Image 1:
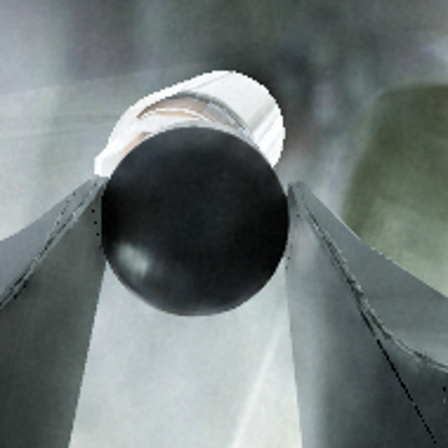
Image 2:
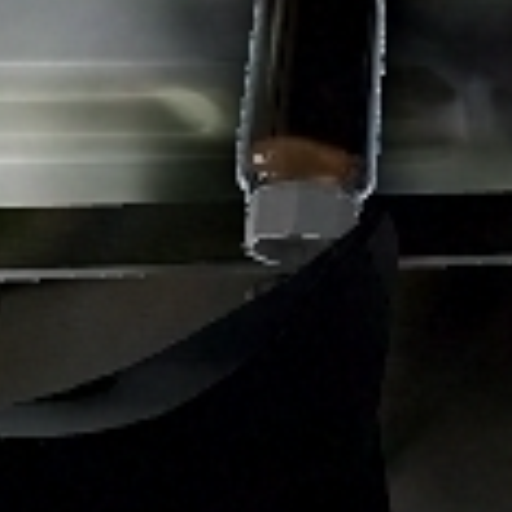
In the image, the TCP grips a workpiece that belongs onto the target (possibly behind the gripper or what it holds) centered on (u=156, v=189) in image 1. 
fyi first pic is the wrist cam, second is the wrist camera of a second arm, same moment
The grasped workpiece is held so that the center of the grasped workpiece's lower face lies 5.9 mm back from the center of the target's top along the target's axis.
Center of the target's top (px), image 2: (300, 251)
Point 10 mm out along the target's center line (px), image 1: (144, 200)
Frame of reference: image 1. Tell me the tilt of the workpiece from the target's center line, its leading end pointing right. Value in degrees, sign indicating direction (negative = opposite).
-10
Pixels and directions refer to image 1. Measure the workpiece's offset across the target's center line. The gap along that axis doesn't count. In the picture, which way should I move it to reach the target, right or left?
left
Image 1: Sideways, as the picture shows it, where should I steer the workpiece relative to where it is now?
Further left
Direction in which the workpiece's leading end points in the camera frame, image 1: [0.01, 0.02, 1.00]
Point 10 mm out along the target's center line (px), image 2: (297, 285)
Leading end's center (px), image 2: (312, 281)
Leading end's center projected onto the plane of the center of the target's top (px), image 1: (202, 199)
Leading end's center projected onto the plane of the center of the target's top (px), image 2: (314, 262)
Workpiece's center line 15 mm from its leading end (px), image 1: (194, 219)
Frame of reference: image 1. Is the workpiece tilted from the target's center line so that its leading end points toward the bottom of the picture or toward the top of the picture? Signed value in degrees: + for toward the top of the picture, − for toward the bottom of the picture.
-5
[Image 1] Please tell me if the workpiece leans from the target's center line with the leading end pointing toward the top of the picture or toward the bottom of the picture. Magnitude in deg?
Down, 5 degrees
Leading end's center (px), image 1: (196, 206)
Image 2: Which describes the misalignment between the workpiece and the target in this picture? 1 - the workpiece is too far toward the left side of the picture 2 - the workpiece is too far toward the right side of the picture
2
